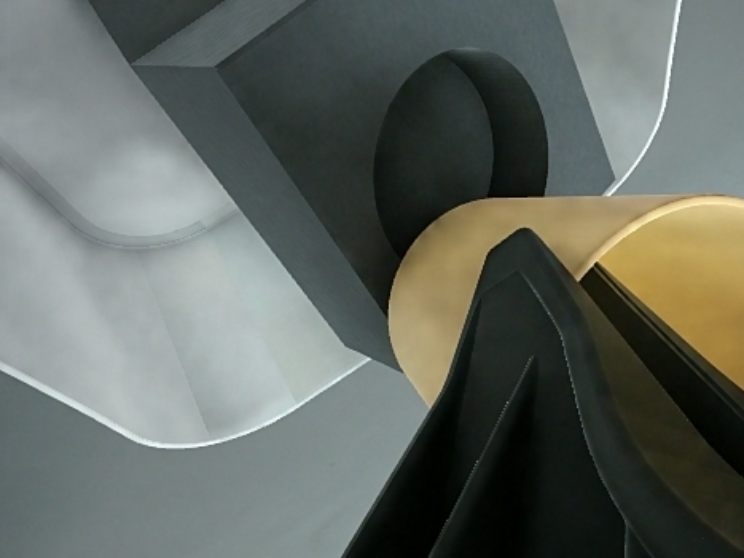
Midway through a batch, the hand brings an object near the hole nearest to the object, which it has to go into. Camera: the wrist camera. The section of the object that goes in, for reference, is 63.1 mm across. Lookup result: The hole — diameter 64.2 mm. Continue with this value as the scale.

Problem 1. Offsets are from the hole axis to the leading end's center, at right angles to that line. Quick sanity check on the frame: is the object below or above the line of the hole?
Below
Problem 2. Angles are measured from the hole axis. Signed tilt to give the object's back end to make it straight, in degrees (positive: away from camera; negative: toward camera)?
+15.0°
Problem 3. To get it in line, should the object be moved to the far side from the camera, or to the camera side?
To the camera side, 4.4 mm.
